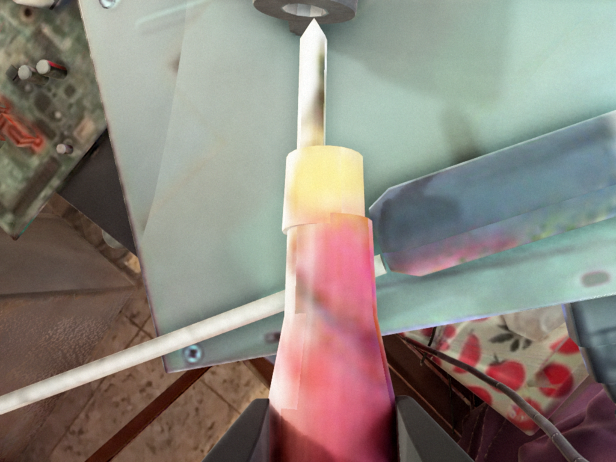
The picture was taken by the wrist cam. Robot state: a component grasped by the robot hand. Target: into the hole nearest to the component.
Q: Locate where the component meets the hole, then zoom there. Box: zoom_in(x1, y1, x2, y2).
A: zoom_in(210, 0, 410, 200)
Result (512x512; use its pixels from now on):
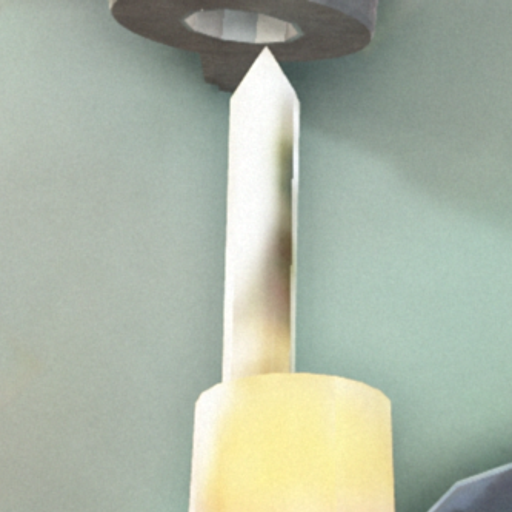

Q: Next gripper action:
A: Tilt the component's back end 4° left and 18° farther from the camera, pivoting on its leading end. Shift the component 2.2 mm left and 2.2 mm farther from the camera. Then slide it straight in.
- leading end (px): (266, 46)
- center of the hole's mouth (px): (241, 26)
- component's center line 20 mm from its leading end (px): (261, 272)
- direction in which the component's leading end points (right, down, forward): [0.02, -0.98, 0.22]
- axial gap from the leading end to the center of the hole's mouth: 1.9 mm
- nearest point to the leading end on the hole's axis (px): (239, 50)
